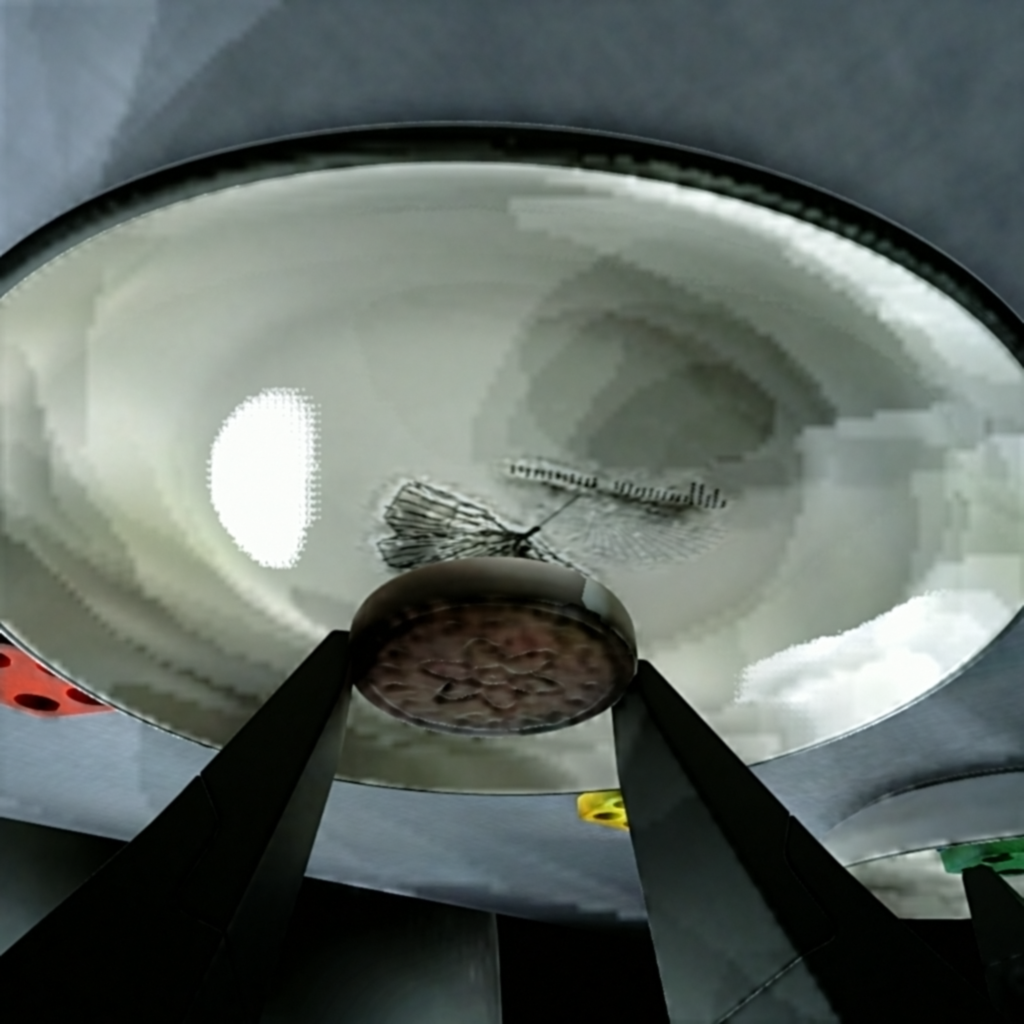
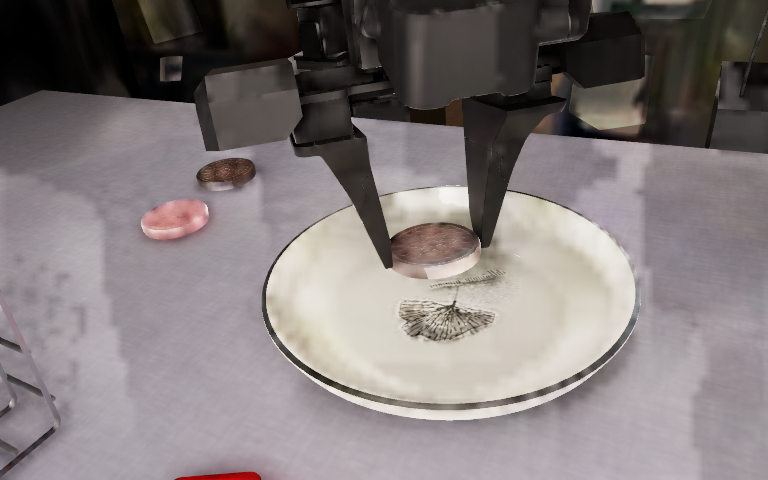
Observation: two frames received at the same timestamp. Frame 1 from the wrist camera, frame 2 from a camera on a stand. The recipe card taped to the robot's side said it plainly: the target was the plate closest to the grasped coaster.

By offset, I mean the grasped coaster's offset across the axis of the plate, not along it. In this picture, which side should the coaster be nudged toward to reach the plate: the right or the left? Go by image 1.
It should be nudged toward the right.
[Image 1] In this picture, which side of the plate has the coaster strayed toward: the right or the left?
It has strayed toward the left.
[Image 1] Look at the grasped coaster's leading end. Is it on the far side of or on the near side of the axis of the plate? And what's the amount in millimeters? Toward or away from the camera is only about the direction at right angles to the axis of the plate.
near side, 9.5 mm
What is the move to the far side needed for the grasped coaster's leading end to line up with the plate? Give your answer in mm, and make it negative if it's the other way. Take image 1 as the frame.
9.5
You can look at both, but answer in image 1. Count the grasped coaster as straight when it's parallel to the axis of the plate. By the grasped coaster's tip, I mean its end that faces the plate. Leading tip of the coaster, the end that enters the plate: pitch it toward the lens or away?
Toward the lens
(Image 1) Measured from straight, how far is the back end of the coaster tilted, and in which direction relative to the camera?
4°, toward the camera
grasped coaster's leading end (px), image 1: (492, 637)
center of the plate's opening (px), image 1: (496, 648)
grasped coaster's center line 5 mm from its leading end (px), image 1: (492, 663)
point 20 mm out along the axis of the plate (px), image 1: (494, 759)
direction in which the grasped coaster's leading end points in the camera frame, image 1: [0.00, -0.73, 0.68]
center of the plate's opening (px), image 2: (443, 269)
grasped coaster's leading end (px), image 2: (433, 255)
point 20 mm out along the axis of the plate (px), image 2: (441, 235)
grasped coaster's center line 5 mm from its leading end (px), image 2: (432, 247)
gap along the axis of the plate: 2.9 mm
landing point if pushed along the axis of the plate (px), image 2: (433, 260)
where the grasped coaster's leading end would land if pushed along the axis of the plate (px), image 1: (493, 622)
